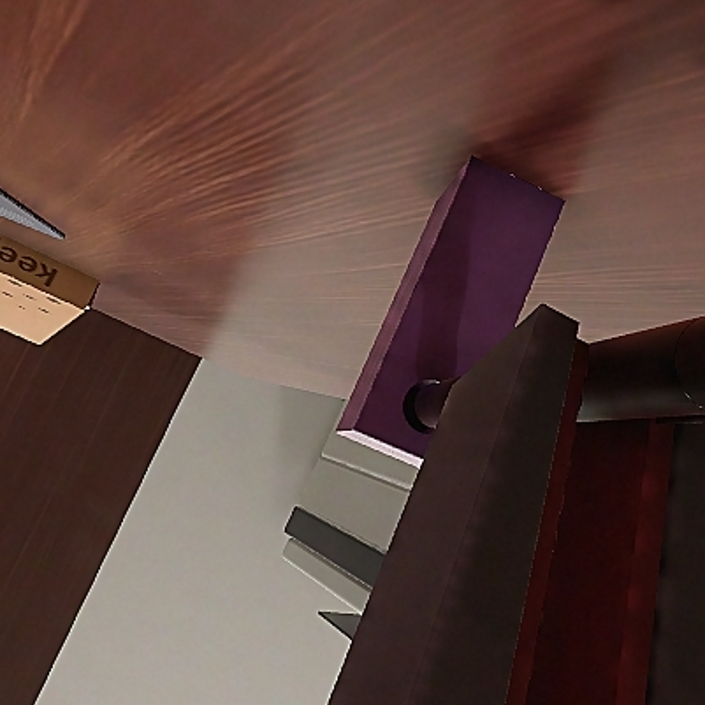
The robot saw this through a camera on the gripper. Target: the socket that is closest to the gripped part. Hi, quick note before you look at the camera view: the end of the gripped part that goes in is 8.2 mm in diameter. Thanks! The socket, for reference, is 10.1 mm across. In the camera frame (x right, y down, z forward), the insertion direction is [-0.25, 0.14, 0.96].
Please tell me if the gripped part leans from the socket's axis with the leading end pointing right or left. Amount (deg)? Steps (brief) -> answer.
Leading end at (434, 405)
50 mm back along its center line: (546, 388)
If it were straight, that would be at (510, 390)
The difference has a component of 36.2 px right
At about 7.39 px/mm, that's 36.2 / 7.39 = 4.9 mm
Its back end leans asin(4.9 / 50) = 6° that way, so its leading end points left
Final answer: 6° left
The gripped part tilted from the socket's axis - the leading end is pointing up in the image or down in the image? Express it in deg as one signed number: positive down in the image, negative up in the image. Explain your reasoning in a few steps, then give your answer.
Leading end at (434, 405)
50 mm back along its center line: (546, 388)
If it were straight, that would be at (510, 390)
The difference has a component of 2.8 px up in the image
At about 7.74 px/mm, that's 2.8 / 7.74 = 0.4 mm
Its back end leans asin(0.4 / 50) = 0° that way
Final answer: 0
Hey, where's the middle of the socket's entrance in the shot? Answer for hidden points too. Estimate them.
(429, 407)
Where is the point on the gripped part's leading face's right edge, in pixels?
(456, 405)
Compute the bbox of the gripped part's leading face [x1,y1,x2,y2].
[413, 383, 456, 428]
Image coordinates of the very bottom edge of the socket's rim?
(429, 434)
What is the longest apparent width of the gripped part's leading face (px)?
45
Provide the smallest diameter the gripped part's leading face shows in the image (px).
43
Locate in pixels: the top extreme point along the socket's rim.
(430, 379)
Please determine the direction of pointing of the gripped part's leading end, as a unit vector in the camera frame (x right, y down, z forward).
[-0.34, 0.15, 0.93]
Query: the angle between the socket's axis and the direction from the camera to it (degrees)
11
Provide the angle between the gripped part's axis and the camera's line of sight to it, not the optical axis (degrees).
17
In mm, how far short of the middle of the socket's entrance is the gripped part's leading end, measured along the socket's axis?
Hard to tell when looking along the axis: about 0 to 9 mm. A look from the side would settle it.
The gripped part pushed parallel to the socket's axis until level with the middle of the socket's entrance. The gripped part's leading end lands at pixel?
(431, 406)
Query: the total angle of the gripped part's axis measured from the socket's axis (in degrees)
6
